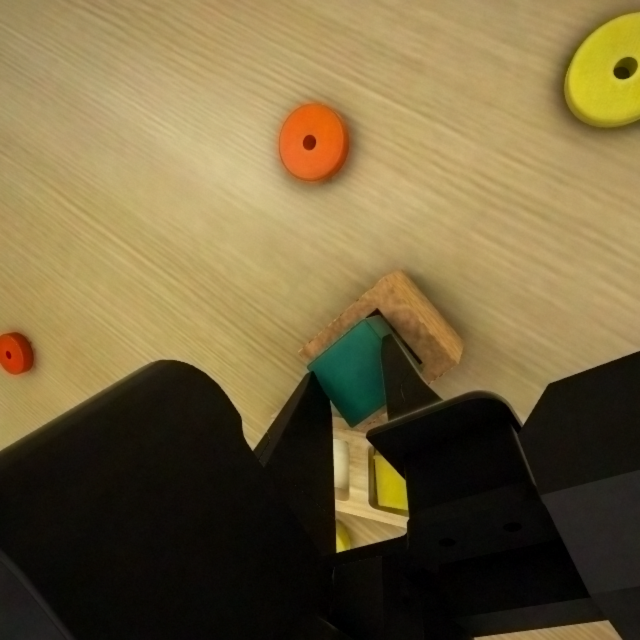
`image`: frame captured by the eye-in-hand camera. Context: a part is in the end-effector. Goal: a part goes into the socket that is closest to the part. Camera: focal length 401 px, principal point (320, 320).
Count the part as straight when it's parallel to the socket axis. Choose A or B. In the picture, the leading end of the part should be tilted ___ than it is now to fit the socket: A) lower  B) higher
B

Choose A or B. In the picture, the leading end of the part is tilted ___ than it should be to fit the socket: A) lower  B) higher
A

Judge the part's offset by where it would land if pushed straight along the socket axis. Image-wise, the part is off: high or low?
Low

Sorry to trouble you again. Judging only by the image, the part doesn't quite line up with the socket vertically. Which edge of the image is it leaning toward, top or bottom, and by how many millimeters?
Bottom, 1.3 mm

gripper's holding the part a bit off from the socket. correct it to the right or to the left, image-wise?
to the left

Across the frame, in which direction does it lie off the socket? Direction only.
right

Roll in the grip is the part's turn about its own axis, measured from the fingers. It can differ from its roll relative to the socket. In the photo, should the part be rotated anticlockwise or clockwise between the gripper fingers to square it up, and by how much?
It should be rotated 12° clockwise between the fingers.
